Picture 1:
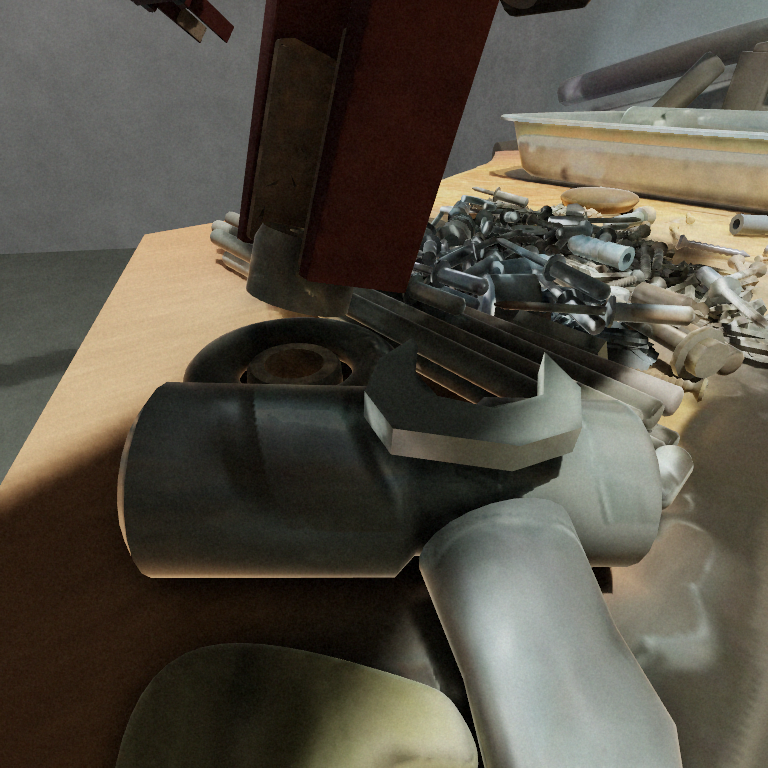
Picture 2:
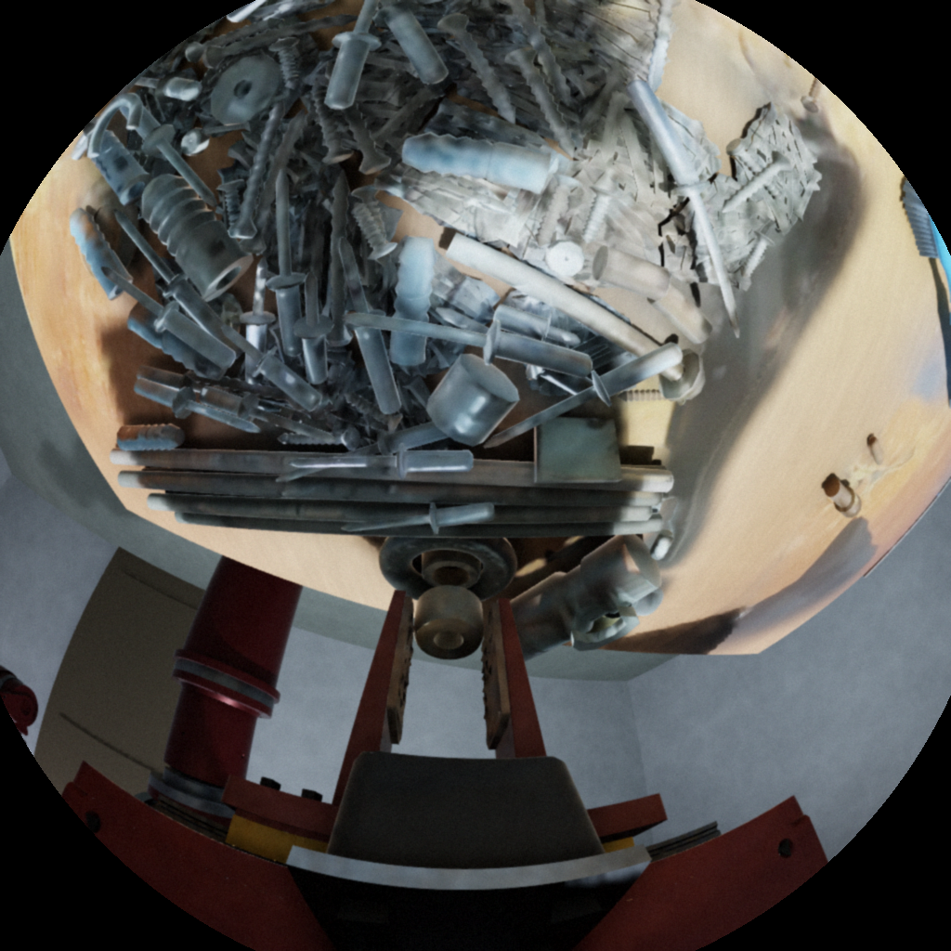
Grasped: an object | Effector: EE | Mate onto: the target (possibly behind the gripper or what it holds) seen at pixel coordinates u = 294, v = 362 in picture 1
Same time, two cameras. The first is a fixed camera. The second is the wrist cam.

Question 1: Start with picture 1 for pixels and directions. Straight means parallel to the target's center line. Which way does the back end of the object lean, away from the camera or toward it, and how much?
Away from the camera, 7.7 degrees.
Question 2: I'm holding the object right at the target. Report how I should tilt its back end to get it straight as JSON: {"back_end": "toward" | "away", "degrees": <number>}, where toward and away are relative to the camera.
{"back_end": "toward", "degrees": 7.7}
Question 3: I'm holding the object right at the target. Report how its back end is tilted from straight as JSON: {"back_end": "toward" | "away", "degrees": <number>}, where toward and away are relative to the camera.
{"back_end": "away", "degrees": 7.7}
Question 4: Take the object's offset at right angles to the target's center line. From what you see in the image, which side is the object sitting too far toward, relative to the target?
The right
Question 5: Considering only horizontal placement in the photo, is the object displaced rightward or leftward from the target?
It's displaced rightward.
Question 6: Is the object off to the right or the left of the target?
It's off to the right.
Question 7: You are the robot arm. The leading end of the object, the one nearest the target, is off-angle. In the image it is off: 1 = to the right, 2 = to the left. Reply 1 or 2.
2
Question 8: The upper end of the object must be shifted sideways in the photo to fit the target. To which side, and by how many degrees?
Left, 16.2°
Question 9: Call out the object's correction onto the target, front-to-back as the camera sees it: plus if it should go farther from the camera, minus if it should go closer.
-1.2 mm
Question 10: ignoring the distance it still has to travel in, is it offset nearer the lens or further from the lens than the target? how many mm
further from the lens, 1.2 mm
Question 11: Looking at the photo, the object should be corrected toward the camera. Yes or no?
Yes
